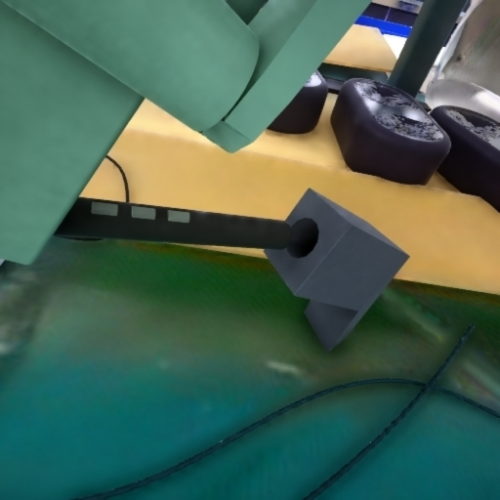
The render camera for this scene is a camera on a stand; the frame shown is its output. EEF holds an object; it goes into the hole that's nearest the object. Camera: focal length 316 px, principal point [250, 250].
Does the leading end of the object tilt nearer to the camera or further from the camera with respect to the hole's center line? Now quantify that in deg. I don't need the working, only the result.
9° nearer
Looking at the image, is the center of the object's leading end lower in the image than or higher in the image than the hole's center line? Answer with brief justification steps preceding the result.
Leading end at [284, 235], hole at [301, 237]
Gap along the axis ≈ 7.5 mm
Pushed straight in, it lands at [298, 241]
Its miss has a component of 4.1 px toward the bottom of the picture
Scale that way ≈ 2.74 px/mm
Offset = 4.1 / 2.74 = 1.5 mm
=> Lower
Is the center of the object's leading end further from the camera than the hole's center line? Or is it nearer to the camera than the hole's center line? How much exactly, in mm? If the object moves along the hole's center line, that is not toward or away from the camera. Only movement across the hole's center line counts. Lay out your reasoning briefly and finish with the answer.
Leading end at [284, 235], hole at [301, 237]
Gap along the axis ≈ 7.5 mm
Pushed straight in, it lands at [298, 241]
Its miss has a component of 1.4 px further from the camera
Scale that way ≈ 1.98 px/mm
Offset = 1.4 / 1.98 = 0.7 mm
=> 0.7 mm further
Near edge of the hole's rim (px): [316, 243]
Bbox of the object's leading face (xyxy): [277, 220, 293, 249]
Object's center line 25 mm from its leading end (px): [219, 229]
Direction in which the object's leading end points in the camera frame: [0.89, 0.05, 0.46]
